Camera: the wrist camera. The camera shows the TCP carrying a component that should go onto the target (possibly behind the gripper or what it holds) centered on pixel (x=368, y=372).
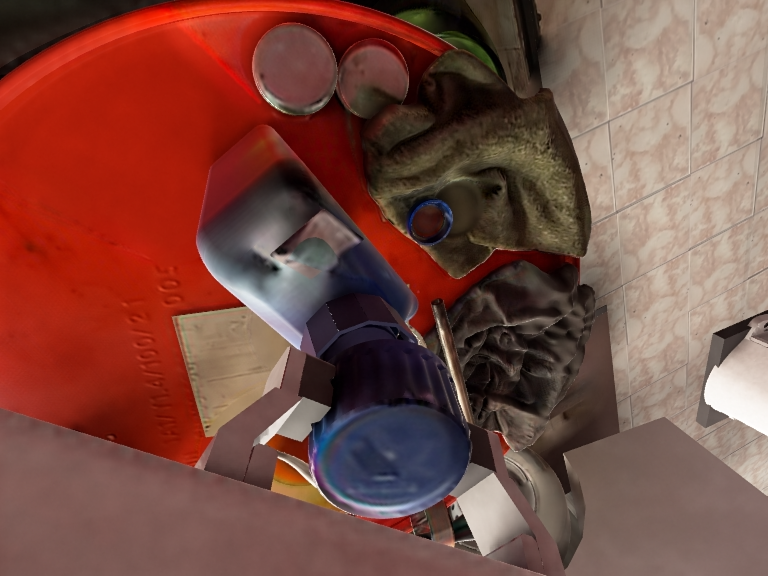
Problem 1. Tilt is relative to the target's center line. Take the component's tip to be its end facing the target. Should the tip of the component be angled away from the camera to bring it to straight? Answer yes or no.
no

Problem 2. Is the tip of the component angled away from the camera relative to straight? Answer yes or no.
yes

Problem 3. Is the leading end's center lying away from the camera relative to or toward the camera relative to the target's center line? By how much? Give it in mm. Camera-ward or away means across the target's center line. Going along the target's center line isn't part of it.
0 mm

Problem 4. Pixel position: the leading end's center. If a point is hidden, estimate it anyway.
[382, 402]

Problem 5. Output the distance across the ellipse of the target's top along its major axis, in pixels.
117 px

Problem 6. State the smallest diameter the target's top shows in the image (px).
91 px

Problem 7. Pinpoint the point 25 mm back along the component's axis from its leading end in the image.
[392, 461]

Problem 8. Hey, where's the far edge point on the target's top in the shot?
[386, 411]

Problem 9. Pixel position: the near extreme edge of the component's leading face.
[356, 344]

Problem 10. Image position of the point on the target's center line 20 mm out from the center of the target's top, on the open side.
[385, 407]

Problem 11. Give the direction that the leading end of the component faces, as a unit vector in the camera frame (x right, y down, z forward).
[-0.11, -0.42, 0.90]

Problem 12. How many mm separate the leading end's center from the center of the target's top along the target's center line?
17 mm

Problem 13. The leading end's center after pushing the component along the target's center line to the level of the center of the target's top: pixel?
[368, 371]

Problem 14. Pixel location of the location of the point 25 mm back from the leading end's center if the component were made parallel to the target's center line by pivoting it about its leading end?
[409, 459]
